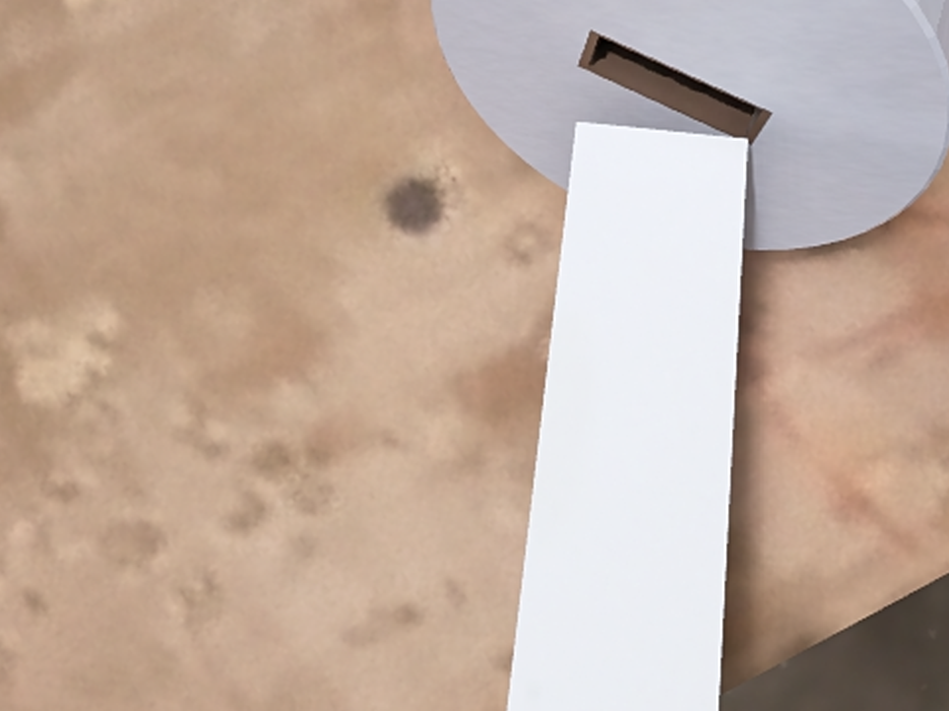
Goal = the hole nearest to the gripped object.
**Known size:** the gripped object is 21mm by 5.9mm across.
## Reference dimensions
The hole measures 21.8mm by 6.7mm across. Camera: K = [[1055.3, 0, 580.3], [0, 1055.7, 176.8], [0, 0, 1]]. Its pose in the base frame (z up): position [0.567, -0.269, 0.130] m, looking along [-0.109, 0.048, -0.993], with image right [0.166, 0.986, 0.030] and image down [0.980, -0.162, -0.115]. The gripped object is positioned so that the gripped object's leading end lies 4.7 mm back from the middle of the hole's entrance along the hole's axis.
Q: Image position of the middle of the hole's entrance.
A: [672, 88]
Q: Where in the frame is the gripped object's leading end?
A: [659, 140]
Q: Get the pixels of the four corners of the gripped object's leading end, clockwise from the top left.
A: [576, 121], [747, 139], [740, 157], [576, 141]
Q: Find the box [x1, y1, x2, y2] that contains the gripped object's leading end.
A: [576, 121, 747, 157]
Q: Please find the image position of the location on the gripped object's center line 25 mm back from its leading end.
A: [643, 336]
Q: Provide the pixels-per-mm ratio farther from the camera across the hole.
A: 5.2
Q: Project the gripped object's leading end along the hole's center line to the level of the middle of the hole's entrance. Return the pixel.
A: [671, 113]
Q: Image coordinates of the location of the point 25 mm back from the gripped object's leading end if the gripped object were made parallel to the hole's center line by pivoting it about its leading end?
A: [589, 304]
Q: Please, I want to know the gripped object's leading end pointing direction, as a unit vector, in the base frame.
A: [-0.93, 0.27, -0.26]
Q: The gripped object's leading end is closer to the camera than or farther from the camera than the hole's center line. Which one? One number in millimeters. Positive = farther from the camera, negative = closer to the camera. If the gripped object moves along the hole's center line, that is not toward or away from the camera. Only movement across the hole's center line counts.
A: 5
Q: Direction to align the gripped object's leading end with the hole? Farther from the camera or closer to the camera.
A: Closer
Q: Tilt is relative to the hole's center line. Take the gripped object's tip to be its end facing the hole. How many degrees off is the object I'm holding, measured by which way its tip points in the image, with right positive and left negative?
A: -17°
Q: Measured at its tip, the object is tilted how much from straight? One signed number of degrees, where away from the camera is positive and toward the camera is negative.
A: -12°
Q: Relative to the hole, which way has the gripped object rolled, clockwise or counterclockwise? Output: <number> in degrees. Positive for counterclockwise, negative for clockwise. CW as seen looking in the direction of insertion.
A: 9
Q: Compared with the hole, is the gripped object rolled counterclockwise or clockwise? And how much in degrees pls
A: 9° counterclockwise
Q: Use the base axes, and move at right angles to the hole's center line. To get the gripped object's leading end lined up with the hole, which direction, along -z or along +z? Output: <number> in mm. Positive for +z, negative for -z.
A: 4
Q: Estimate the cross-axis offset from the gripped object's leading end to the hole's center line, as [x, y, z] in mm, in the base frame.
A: [-2.4, 0.1, 4.0]
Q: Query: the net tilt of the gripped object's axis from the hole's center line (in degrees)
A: 20
